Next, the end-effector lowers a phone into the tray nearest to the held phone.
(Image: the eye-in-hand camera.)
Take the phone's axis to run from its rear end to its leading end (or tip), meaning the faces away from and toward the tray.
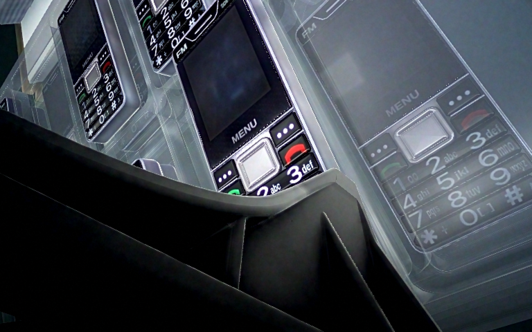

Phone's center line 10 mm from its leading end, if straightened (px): (249,124)

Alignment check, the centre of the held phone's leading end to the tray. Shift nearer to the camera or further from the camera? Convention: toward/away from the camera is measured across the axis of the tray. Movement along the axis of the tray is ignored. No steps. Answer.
Further

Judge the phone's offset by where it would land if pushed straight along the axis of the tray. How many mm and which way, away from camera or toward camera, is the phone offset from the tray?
6 mm toward the camera.
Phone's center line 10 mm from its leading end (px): (248,124)
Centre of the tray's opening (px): (250,176)
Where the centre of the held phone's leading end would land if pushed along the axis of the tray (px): (267,128)
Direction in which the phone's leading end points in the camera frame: [0.65, 0.05, 0.76]
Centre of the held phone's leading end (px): (264,127)

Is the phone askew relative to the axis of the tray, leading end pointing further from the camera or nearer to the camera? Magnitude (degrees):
Nearer, 2°

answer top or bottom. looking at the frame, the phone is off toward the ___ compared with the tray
top

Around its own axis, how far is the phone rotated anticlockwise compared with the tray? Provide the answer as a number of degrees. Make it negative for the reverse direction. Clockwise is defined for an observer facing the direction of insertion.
-1
